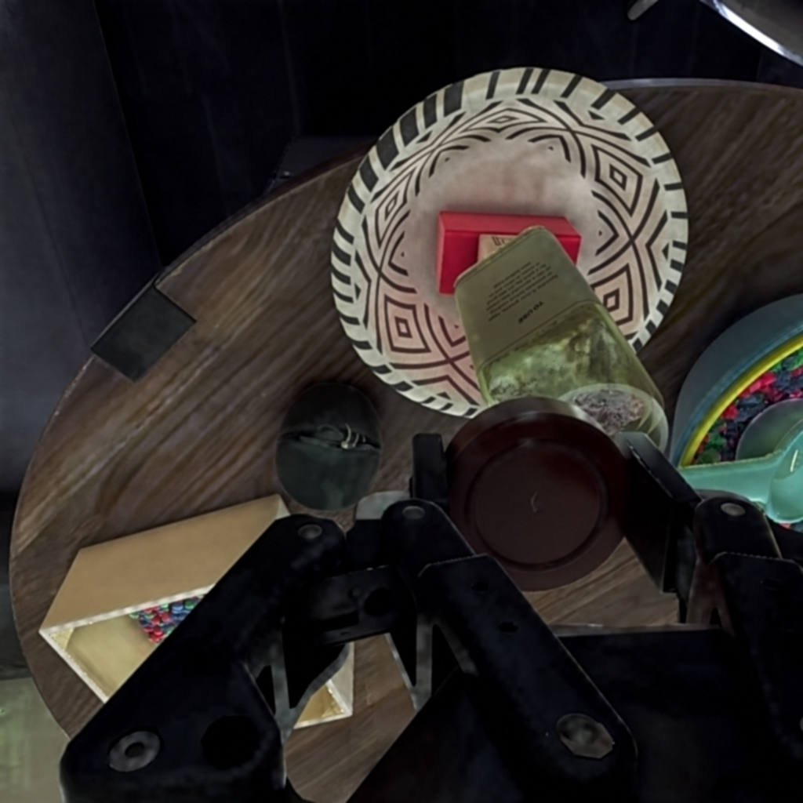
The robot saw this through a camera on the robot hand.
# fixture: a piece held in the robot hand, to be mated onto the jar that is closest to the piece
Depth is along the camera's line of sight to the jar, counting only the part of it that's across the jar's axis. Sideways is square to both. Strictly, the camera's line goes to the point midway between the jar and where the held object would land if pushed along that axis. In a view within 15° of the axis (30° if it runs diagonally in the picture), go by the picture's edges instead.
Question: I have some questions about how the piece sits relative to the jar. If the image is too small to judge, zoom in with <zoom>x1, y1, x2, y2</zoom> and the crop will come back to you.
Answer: <zoom>303, 180, 803, 680</zoom>
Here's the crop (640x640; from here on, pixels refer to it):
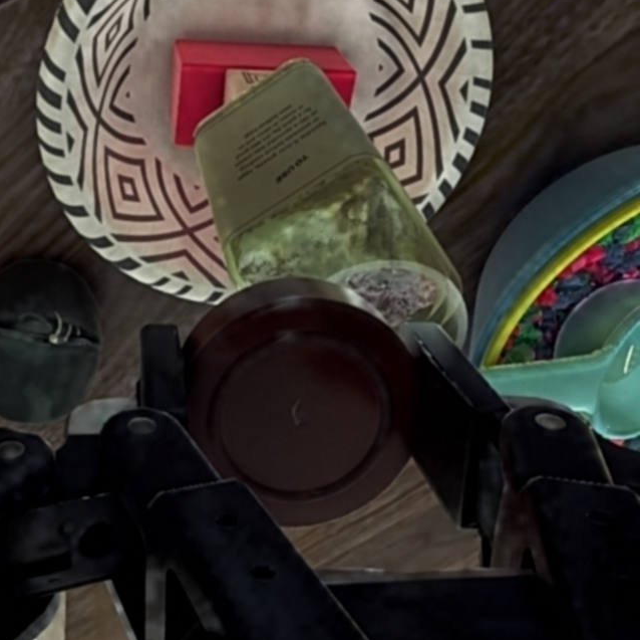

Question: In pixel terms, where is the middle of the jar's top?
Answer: x=374, y=339

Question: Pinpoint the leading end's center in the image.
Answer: x=287, y=389

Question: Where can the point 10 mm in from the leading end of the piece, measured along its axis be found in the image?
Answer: x=297, y=413

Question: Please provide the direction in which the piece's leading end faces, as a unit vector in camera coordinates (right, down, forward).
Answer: [-0.01, -0.32, 0.95]

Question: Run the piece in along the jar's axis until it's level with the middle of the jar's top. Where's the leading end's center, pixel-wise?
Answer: x=272, y=340

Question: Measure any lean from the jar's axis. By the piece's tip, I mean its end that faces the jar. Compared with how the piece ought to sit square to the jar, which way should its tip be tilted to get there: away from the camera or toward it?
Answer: Toward it

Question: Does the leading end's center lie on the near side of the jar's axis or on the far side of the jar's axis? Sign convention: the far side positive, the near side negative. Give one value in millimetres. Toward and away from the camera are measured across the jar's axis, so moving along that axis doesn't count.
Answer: -8.8
